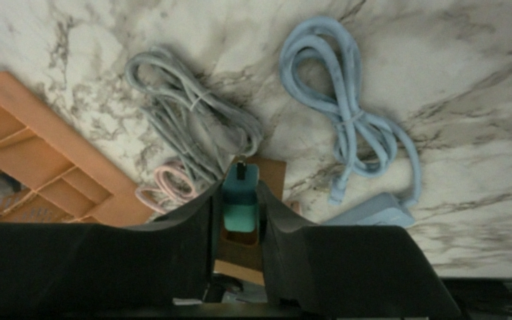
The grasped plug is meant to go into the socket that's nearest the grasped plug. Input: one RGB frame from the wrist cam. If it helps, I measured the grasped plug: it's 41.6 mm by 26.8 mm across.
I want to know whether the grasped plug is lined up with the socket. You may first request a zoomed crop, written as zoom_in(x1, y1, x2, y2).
zoom_in(190, 140, 320, 270)
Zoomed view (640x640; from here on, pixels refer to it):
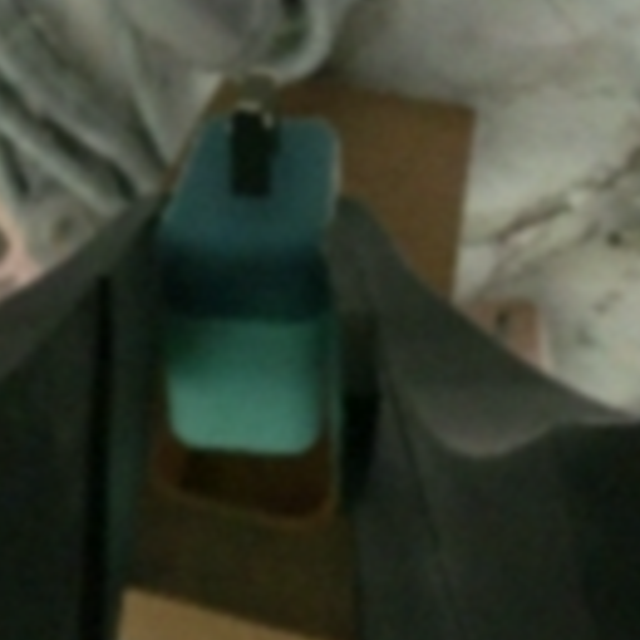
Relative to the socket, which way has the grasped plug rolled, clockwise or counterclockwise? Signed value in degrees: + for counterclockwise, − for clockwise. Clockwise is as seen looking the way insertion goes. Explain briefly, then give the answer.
Across its leading end, its midline runs from (194, 362) to (322, 372)
Matched to the socket, that would run from (197, 355) to (321, 379)
So it's rolled about 9° counterclockwise
Answer: 9
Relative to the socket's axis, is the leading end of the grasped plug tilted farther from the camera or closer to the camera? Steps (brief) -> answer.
If it were straight, the grasped plug would be seen about 34° from end-on
It's seen about 43° from end-on
Its rear end leans 43 - 34 = 9° farther from the camera, so its leading end points closer to the camera
Answer: Closer
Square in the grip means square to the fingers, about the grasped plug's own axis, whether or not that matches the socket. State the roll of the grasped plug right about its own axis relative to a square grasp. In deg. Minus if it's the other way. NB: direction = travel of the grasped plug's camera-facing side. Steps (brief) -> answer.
Across its leading end, its midline runs from (194, 362) to (322, 372)
Square in the fingers, that would run from (193, 367) to (322, 367)
So it's rolled about 5° left
Answer: -5
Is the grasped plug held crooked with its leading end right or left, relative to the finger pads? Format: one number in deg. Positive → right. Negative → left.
-1
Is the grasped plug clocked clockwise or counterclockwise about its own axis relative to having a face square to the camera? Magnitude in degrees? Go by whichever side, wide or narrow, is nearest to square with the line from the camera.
8° clockwise
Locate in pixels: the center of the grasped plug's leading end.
(258, 367)
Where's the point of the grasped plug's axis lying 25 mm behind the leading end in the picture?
(257, 267)
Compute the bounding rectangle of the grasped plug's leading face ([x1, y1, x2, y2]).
[170, 292, 328, 461]
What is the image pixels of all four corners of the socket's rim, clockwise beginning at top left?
(228, 280), (370, 311), (321, 527), (145, 481)
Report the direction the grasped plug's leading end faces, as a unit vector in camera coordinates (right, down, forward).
[-0.03, 0.88, 0.48]
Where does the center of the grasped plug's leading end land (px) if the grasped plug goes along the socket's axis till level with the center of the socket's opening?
(258, 380)
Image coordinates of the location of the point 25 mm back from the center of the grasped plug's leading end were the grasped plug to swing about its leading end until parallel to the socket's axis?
(258, 283)
